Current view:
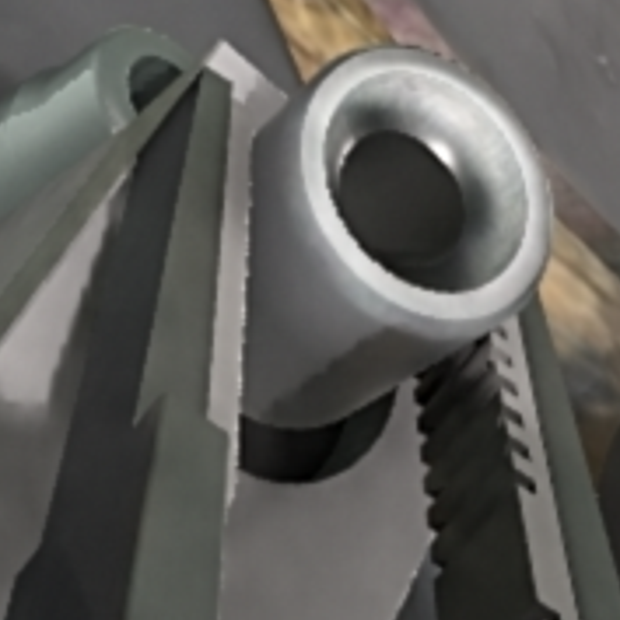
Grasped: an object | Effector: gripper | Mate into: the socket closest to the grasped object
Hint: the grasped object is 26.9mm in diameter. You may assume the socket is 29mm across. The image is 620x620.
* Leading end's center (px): (280, 292)
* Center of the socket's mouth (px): (278, 332)
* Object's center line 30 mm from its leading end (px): (404, 195)
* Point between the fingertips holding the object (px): (335, 219)
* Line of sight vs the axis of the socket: 30°
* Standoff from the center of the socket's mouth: 1 mm
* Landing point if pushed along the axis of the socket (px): (274, 295)
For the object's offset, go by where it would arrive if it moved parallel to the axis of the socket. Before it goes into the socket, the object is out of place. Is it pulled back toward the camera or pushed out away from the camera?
Pushed out
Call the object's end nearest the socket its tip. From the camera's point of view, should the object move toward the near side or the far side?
Toward the near side.
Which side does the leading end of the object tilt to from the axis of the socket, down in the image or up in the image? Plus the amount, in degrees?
Down, 3°
